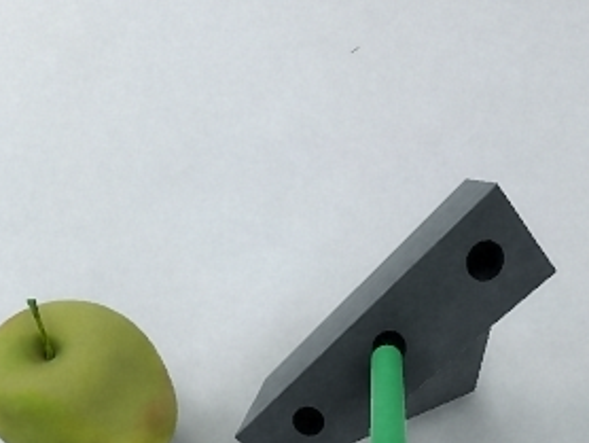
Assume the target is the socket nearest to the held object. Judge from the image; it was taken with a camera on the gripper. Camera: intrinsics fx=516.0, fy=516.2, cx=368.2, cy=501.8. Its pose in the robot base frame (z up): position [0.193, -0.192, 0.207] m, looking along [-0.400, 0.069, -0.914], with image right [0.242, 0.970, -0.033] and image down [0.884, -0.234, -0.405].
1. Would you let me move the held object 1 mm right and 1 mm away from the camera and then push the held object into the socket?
Not yet. That move goes the wrong way. Tilt the held object's back end 12° towards the camera, pivoting on its leading end. Move the held object 1 mm right and 1 mm towards the camera. Then guide it straight in.

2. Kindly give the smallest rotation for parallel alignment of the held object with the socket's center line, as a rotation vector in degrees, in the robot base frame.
[-3, -11, 0]

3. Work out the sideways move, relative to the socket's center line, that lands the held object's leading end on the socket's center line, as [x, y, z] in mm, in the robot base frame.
[-0.3, 0.9, 0.7]

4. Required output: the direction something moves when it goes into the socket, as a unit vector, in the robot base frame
[-0.81, 0.20, -0.55]
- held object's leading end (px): (386, 359)
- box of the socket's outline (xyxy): [372, 330, 406, 365]
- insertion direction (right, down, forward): [0.02, -0.55, 0.84]
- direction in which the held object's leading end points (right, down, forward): [0.01, -0.70, 0.71]
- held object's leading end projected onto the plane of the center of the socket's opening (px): (386, 351)
